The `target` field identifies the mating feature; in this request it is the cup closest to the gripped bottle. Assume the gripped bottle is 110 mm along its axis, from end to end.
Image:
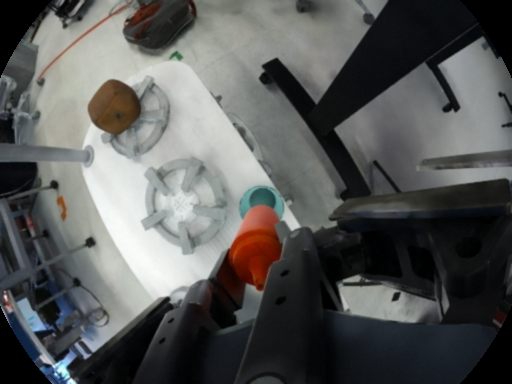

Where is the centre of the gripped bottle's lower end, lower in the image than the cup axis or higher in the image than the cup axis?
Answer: Lower
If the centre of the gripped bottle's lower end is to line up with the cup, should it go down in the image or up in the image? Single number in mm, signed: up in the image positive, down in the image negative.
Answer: 11.0
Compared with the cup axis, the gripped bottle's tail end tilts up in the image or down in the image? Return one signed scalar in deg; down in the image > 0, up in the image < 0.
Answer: 1
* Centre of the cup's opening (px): [261, 208]
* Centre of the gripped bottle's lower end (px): [261, 222]
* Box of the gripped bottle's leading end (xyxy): [244, 204, 279, 238]
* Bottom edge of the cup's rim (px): [261, 229]
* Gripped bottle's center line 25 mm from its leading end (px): [261, 229]
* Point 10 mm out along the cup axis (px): [261, 210]
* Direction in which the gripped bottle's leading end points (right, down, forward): [0.04, -0.09, 1.00]
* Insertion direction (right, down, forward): [0.05, -0.07, 1.00]
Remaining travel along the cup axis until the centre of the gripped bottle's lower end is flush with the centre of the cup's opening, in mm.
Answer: Unclear from nearly end-on: about 13 to 34 mm. A look from the side would help.
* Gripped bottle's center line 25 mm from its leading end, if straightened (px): [261, 228]
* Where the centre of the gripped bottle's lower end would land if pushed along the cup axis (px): [261, 218]
